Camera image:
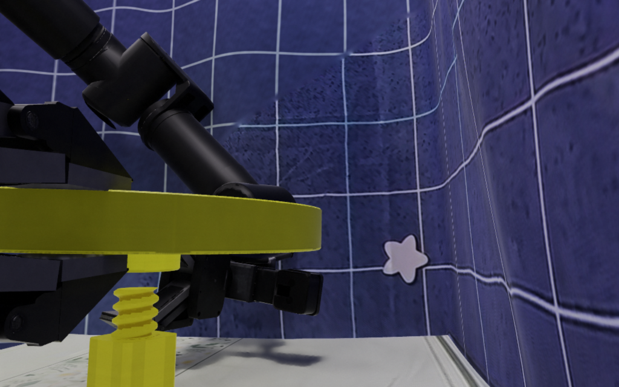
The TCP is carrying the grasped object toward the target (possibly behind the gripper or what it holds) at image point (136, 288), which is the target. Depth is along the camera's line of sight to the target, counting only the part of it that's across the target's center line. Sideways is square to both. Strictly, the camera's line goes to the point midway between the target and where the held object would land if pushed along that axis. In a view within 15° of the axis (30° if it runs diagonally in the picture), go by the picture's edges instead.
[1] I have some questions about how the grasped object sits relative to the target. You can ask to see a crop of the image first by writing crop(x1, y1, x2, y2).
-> crop(70, 180, 200, 310)
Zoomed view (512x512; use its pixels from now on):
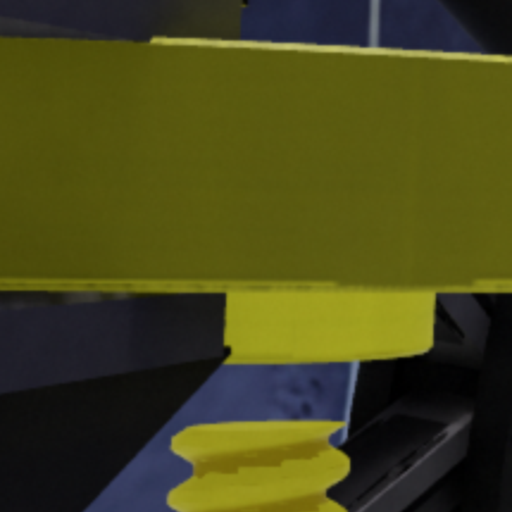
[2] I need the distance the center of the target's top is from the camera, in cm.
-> 24.6 cm
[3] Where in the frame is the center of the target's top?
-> (262, 425)
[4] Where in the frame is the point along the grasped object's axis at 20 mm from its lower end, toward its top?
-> (282, 202)
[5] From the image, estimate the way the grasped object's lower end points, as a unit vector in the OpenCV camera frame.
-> [-0.02, 1.00, -0.09]
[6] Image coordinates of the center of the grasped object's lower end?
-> (274, 350)
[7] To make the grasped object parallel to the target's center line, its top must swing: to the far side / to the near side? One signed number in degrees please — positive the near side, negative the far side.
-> -3.6
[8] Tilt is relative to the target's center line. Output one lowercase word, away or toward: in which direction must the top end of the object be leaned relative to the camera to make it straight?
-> away
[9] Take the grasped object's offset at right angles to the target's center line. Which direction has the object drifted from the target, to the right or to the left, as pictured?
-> It has drifted to the right.
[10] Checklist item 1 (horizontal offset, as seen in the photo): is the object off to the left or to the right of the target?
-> Right
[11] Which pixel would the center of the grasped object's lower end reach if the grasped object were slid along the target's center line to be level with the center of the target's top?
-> (270, 422)
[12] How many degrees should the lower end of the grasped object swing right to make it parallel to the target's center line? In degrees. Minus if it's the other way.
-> 0.3
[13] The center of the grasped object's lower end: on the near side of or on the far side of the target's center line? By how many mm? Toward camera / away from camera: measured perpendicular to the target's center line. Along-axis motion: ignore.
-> Hard to tell from this view: somewhere between 3.0 mm to the far side and 25.0 mm to the far side. A closer look or another angle would help.
